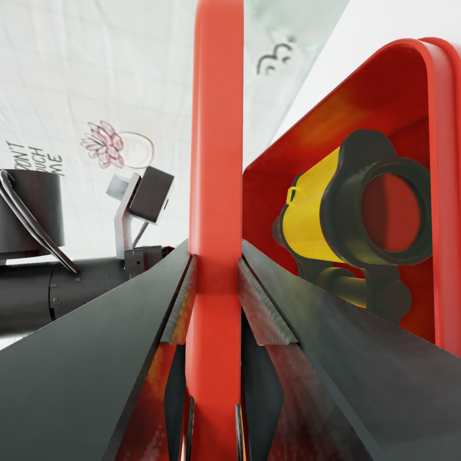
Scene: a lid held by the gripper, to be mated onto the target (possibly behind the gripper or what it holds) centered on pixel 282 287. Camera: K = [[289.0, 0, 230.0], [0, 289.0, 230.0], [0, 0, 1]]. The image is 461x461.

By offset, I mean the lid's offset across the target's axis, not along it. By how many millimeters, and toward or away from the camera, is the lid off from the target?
8.1 mm away from the camera.
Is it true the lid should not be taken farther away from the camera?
Yes
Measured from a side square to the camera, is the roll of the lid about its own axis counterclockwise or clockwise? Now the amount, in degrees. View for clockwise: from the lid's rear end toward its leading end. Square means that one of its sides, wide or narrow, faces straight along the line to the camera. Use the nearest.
2.8° clockwise
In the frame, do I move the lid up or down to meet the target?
down
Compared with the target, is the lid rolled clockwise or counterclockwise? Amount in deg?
0.3° clockwise
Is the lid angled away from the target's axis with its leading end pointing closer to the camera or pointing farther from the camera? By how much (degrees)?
14.5° closer
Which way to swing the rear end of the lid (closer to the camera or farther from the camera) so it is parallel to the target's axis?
closer
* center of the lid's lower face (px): (231, 269)
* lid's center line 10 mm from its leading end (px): (213, 269)
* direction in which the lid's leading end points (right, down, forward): [1.00, 0.01, 0.02]
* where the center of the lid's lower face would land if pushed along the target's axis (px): (276, 270)
